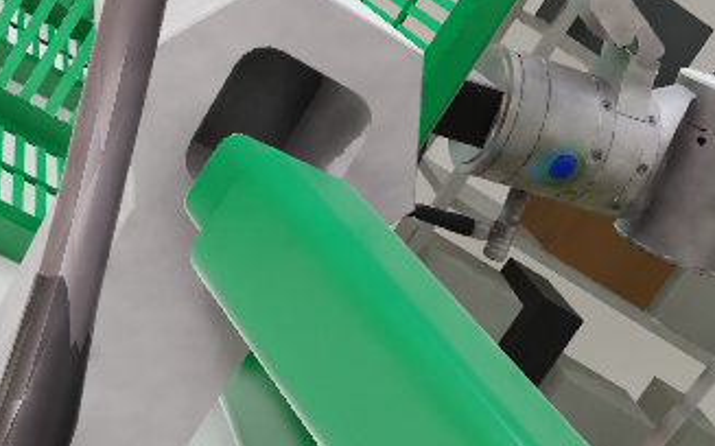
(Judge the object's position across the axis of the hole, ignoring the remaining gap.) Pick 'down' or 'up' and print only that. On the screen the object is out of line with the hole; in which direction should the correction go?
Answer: up
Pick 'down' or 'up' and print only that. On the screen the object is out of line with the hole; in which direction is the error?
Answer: down
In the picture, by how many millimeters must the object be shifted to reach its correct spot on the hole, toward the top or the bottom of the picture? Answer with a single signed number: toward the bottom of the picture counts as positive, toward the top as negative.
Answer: -5 mm
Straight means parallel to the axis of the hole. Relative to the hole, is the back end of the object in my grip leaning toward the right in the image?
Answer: Yes
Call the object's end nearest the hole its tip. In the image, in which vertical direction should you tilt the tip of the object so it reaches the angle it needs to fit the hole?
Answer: Down
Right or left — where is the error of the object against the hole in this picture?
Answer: Left
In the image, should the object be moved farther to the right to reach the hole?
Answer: Yes
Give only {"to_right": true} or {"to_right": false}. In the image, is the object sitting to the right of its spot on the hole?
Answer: {"to_right": false}
